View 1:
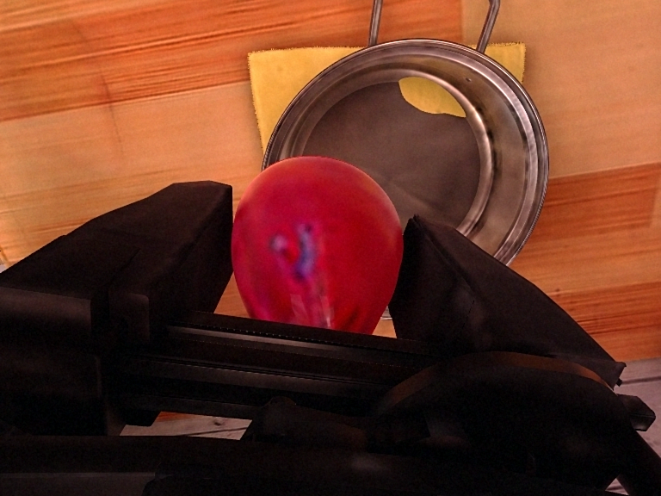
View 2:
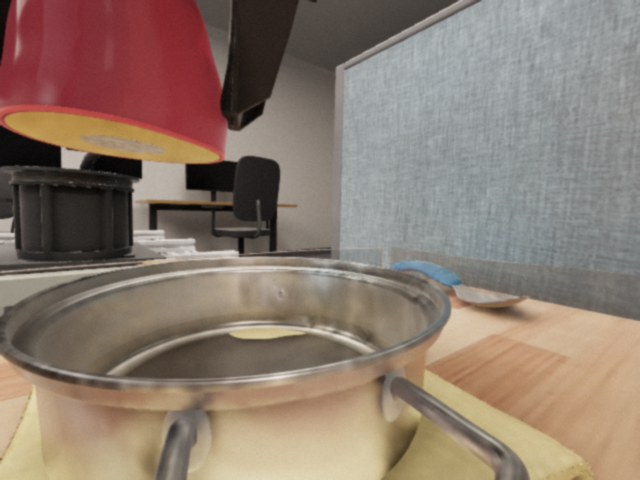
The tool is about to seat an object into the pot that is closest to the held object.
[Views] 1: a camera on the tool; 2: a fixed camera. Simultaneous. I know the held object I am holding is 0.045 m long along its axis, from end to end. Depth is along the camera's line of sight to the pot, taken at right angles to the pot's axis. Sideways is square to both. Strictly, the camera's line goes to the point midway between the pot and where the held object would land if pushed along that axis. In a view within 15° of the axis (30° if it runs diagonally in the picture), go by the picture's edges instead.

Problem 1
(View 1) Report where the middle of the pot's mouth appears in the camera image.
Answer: (403, 198)
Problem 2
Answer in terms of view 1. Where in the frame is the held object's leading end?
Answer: (314, 235)
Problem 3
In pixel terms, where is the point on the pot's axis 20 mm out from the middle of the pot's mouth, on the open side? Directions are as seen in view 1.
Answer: (415, 216)
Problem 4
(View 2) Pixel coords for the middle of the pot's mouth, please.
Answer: (257, 283)
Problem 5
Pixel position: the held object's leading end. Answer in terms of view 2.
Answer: (124, 144)
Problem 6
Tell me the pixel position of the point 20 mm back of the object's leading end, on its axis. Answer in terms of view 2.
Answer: (127, 50)
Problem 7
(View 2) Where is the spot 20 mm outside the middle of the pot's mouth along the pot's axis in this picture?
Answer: (257, 210)
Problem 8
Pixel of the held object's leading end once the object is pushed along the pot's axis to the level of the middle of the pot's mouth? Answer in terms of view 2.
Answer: (129, 296)
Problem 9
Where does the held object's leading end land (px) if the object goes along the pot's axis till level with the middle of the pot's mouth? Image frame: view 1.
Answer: (317, 201)
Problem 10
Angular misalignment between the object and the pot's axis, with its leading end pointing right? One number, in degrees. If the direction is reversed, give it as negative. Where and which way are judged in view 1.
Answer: -3
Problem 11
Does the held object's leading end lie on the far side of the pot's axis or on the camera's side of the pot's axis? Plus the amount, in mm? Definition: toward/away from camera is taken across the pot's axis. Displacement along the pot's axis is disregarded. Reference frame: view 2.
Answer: 4.7 mm to the camera's side
